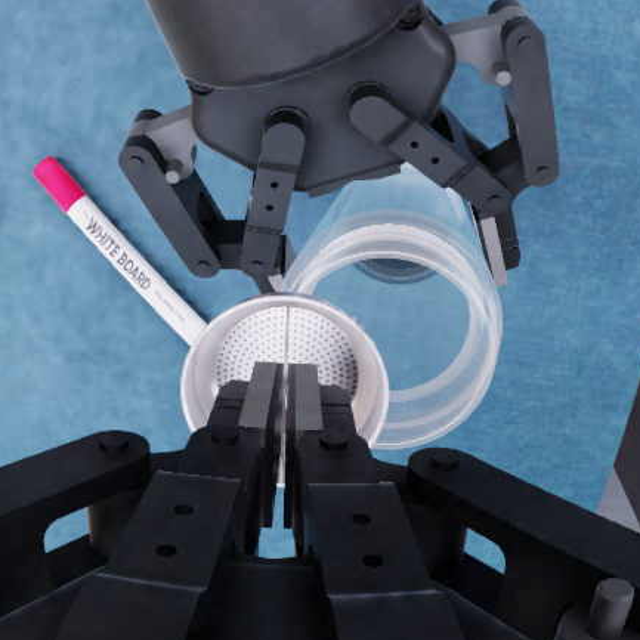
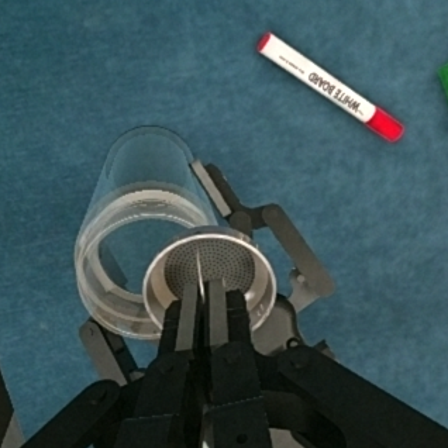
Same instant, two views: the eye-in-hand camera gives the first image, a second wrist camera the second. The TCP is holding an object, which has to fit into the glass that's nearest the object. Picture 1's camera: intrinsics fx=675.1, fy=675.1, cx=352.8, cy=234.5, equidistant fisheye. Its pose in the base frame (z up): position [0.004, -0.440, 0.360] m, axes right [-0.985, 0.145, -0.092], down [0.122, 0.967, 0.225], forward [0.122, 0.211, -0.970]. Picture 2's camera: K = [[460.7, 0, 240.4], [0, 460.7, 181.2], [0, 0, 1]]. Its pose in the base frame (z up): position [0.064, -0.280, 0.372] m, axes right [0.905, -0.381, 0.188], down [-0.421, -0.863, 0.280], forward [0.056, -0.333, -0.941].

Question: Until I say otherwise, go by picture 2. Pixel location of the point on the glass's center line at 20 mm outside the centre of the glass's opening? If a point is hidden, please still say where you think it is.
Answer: [151, 303]

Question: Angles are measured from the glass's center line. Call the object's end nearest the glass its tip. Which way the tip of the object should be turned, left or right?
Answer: It should be turned to the left.

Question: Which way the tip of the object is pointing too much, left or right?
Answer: It points too much to the right.

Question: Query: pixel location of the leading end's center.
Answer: [210, 271]

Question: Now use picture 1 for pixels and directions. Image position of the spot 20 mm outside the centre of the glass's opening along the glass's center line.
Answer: [381, 386]

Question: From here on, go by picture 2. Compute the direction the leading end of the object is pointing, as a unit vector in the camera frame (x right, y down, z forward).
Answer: [-0.07, -0.38, 0.92]

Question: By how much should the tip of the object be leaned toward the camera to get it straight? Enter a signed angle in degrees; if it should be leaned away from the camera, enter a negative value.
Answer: -6°

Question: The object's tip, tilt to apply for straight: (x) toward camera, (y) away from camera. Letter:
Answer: y

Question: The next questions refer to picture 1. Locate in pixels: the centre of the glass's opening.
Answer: [385, 355]

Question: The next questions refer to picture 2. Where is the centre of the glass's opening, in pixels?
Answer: [151, 278]

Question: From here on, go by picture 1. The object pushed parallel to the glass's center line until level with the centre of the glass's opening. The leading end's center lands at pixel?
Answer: [295, 356]

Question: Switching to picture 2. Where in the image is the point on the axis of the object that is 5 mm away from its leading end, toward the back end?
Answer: [210, 278]

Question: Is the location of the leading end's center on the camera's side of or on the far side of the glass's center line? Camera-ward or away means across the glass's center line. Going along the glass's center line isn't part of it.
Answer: camera's side

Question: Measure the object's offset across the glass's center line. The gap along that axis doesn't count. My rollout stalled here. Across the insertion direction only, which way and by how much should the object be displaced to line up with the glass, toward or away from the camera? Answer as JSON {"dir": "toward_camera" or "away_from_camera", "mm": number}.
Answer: {"dir": "away_from_camera", "mm": 5.7}

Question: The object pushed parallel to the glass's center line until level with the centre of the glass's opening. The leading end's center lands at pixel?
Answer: [206, 257]

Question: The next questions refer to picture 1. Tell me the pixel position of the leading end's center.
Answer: [286, 375]

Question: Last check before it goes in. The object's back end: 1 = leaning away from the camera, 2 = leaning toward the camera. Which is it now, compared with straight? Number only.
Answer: 2

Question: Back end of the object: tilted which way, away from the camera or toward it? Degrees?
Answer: Toward the camera, 6°

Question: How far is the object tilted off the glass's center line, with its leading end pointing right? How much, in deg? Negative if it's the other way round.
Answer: -7

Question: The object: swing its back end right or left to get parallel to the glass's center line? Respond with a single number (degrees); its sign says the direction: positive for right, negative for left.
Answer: -7
